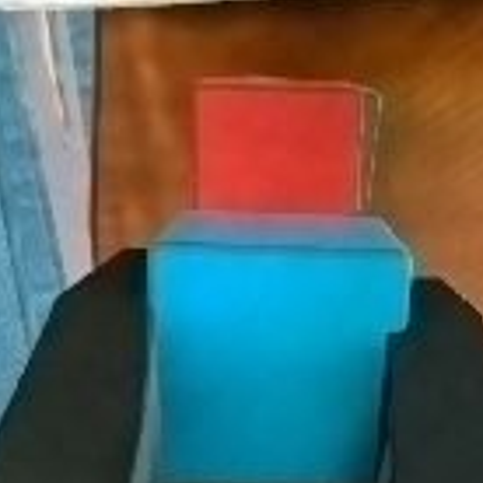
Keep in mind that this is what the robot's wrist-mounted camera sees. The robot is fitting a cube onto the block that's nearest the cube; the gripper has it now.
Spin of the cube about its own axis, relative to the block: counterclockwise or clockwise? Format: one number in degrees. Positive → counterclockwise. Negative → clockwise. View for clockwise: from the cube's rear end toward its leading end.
-1.2
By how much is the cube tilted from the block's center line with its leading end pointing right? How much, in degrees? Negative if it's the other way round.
0.1
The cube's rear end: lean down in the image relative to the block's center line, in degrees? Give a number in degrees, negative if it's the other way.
-3.2
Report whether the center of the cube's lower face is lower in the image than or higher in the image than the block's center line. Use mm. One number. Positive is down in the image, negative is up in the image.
0.2
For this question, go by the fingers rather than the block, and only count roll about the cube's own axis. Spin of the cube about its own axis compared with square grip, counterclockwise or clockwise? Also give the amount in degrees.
Clockwise, 0.6 degrees
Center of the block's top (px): (276, 258)
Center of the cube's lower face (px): (277, 313)
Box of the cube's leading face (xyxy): [176, 209, 384, 410]
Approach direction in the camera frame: [-0.04, -0.33, 0.94]
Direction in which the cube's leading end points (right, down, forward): [-0.04, -0.28, 0.96]
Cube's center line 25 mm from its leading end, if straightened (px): (277, 375)
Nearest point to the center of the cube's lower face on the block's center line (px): (274, 312)
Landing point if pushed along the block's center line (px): (278, 260)
